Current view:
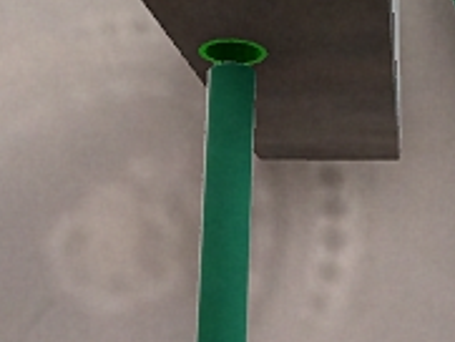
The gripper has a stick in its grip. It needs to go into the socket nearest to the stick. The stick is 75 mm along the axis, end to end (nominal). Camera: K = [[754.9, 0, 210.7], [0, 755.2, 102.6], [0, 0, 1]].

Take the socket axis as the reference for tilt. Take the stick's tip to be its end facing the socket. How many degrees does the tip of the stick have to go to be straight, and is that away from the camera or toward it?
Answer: 5°, away from the camera

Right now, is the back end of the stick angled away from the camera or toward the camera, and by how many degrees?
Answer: Away from the camera, 5 degrees

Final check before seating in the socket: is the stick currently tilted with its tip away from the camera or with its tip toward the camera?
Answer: It is tilted with its tip 5° toward the camera.
